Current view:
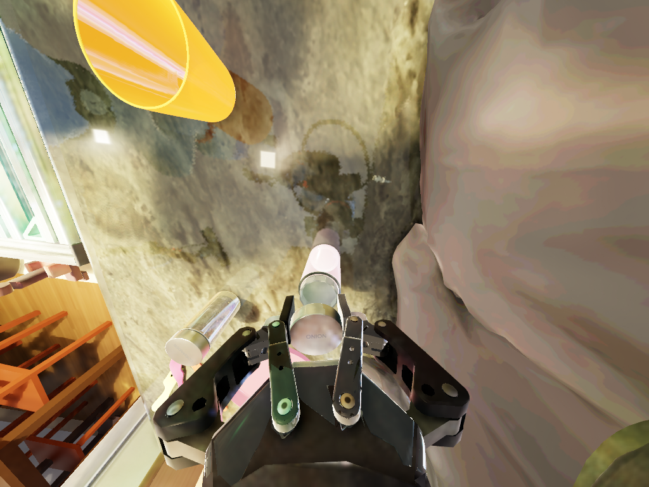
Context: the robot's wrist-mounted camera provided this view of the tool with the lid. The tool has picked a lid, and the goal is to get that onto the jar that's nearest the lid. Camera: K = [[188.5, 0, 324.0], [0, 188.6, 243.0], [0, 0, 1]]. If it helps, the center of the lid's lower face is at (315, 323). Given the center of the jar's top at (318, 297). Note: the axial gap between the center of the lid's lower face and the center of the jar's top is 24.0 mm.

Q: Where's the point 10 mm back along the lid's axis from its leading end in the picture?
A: (316, 333)
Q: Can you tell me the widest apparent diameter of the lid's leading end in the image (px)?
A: 51 px
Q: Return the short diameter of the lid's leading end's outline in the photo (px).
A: 40 px
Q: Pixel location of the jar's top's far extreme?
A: (316, 312)
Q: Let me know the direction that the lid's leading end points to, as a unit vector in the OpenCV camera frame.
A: [-0.05, -0.35, 0.94]
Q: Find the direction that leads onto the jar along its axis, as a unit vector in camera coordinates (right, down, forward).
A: [0.07, -0.34, 0.94]
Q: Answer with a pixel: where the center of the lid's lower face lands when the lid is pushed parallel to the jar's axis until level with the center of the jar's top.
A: (318, 305)
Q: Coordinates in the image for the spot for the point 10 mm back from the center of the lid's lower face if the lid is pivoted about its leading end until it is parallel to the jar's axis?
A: (314, 333)
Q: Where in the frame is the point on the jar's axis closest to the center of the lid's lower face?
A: (315, 314)
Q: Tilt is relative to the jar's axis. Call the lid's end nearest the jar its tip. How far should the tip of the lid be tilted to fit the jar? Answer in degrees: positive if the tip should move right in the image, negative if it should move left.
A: +7°
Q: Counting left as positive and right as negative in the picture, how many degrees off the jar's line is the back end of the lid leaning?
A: -7°
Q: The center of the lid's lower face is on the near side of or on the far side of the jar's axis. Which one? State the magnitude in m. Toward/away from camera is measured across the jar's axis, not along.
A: Far side, 0.010 m
